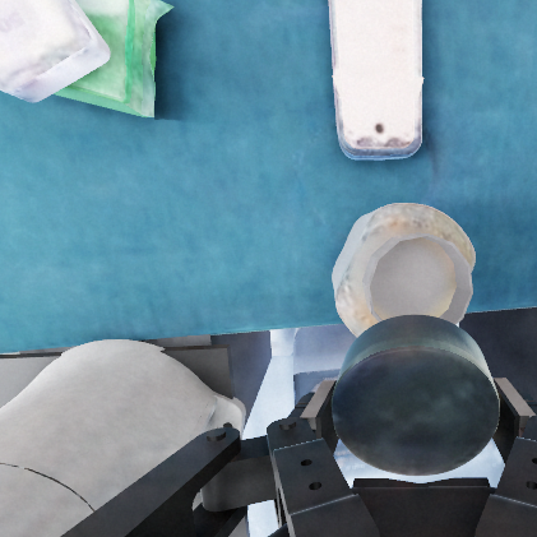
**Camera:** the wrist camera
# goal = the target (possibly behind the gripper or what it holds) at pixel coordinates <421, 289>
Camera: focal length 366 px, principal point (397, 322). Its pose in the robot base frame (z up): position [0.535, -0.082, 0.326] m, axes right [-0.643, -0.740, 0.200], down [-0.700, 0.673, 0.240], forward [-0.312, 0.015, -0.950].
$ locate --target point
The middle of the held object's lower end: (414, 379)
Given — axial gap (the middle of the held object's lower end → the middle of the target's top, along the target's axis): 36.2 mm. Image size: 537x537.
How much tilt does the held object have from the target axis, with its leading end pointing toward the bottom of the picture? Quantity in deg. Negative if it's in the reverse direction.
-12

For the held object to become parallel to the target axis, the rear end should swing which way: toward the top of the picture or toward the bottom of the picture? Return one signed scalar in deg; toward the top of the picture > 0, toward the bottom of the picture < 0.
12

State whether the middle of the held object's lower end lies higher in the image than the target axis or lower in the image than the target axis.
Lower

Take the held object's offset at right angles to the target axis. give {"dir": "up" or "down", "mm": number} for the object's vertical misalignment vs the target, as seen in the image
{"dir": "down", "mm": 32}

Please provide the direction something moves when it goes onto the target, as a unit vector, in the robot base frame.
[0.00, 0.00, -1.00]

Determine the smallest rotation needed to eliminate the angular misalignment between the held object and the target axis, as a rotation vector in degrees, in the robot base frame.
[18, 1, 0]

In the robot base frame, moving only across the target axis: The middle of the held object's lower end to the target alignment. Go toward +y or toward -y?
-y

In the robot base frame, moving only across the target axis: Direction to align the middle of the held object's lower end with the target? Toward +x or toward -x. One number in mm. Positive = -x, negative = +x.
-16

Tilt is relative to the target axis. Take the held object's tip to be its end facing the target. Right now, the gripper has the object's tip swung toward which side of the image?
Right
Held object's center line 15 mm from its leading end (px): (414, 402)
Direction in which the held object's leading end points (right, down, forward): [0.02, -0.45, 0.89]
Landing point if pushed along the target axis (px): (397, 352)
